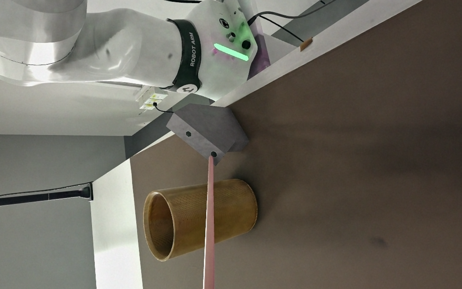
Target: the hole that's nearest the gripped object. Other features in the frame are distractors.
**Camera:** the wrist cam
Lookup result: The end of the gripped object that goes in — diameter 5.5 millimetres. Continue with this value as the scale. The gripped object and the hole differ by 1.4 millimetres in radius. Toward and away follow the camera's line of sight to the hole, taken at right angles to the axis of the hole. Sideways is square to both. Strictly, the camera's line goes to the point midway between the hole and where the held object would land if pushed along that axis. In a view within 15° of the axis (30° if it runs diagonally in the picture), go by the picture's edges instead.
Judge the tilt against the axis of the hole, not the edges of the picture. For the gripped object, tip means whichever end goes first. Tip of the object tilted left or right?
Left
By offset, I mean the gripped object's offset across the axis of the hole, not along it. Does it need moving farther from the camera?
No.
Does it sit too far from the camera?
Yes.
